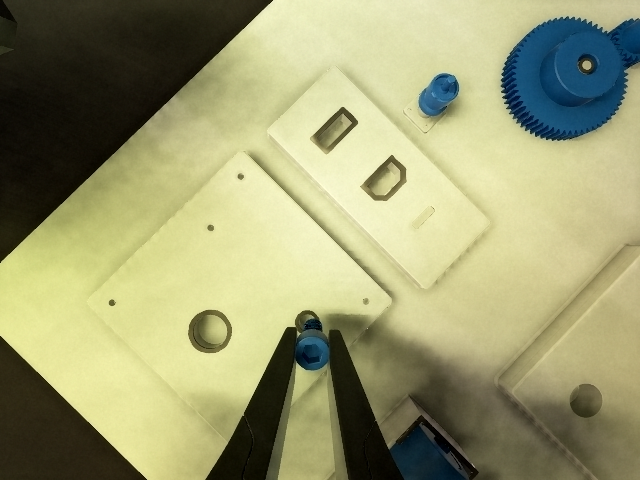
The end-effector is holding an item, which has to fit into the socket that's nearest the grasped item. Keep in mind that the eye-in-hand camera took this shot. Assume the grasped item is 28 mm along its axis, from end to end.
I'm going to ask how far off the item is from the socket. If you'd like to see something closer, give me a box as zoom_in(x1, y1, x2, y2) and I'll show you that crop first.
zoom_in(260, 290, 360, 390)
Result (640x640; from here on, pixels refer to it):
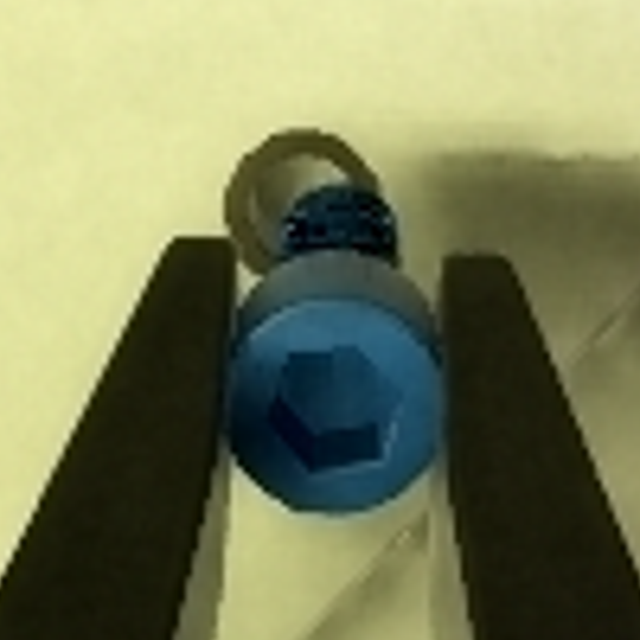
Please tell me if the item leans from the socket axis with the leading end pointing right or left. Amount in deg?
right, 1 deg
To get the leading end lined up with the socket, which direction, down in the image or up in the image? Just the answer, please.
down
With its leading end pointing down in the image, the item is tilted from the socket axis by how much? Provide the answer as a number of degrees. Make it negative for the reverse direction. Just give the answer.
-5
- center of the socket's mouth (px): [303, 211]
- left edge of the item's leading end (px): [281, 236]
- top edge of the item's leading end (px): [340, 178]
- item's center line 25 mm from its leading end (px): [334, 385]
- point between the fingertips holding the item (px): [312, 281]
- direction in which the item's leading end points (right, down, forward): [-0.01, -0.07, 1.00]
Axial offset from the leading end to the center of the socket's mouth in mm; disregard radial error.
Can't tell exactly from nearly end-on: roughly 15 to 33 mm. A look from the side would settle it.
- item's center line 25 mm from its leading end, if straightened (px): [343, 350]
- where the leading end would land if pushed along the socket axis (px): [338, 178]
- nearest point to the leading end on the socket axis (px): [300, 274]
